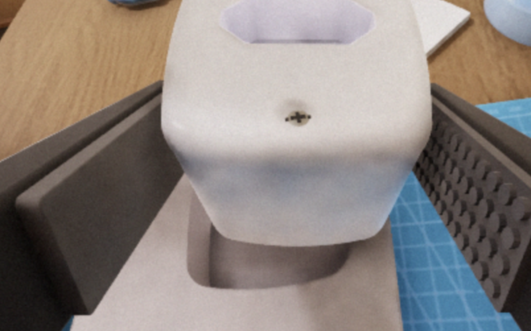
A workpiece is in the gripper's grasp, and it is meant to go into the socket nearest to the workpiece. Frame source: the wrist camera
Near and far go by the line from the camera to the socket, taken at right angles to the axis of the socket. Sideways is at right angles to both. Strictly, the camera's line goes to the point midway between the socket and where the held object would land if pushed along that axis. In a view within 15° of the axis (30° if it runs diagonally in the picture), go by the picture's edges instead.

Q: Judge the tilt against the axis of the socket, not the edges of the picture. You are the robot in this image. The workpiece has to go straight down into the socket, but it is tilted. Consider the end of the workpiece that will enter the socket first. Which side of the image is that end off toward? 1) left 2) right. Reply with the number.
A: 1
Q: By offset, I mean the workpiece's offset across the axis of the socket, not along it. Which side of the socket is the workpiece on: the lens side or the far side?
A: the far side
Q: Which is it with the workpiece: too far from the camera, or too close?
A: Too far from the camera, 2 mm.
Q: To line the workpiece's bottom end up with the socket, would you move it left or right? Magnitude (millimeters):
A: left, 16 mm
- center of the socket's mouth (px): (268,183)
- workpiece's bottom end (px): (299,145)
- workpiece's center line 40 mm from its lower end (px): (298,45)
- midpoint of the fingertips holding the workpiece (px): (299,115)
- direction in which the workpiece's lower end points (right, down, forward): [-0.03, 0.49, 0.87]
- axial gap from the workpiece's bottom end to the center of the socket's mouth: 11 mm
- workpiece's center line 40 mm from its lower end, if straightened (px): (265,49)
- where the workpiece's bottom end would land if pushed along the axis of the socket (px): (305,163)
